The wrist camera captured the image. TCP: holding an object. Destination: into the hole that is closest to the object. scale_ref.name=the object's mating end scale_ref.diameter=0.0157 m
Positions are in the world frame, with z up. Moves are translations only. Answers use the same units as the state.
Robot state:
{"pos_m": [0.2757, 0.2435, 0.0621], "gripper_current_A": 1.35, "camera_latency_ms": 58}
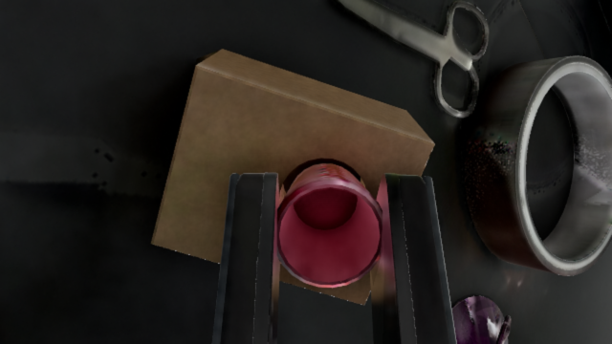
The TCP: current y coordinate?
0.2435 m

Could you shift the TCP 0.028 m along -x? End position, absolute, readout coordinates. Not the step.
[0.2477, 0.2435, 0.0621]

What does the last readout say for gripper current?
1.35 A
